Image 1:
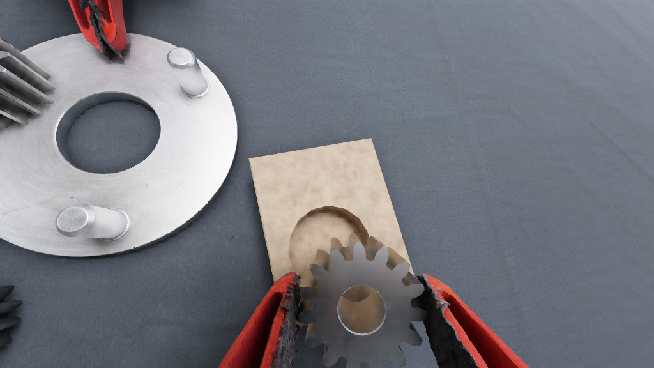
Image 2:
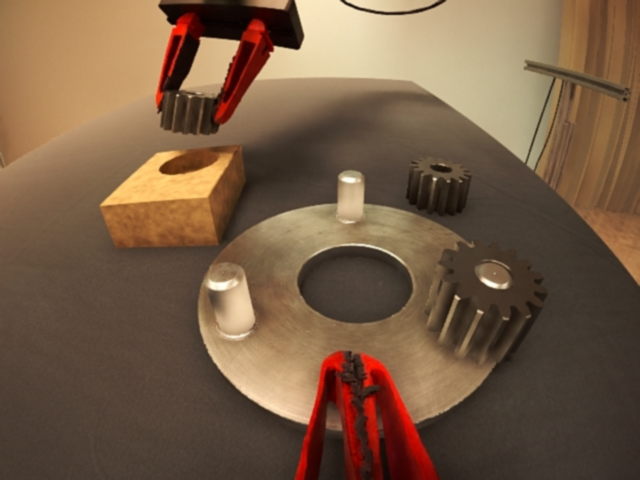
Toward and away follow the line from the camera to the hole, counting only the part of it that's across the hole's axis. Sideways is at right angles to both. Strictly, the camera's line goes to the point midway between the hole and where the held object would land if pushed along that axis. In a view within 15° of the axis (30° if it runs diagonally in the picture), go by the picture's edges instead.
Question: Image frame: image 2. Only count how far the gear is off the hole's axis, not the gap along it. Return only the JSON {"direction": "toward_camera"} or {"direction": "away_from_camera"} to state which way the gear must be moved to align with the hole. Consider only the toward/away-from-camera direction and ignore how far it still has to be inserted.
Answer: {"direction": "toward_camera"}
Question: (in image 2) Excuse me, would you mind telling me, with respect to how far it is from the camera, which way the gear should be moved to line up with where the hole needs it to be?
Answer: Nearer the camera
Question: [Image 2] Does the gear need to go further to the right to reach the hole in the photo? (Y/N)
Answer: N
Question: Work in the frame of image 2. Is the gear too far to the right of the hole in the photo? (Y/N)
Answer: Y
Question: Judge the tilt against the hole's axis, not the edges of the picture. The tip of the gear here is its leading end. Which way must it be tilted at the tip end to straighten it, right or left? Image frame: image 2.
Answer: right
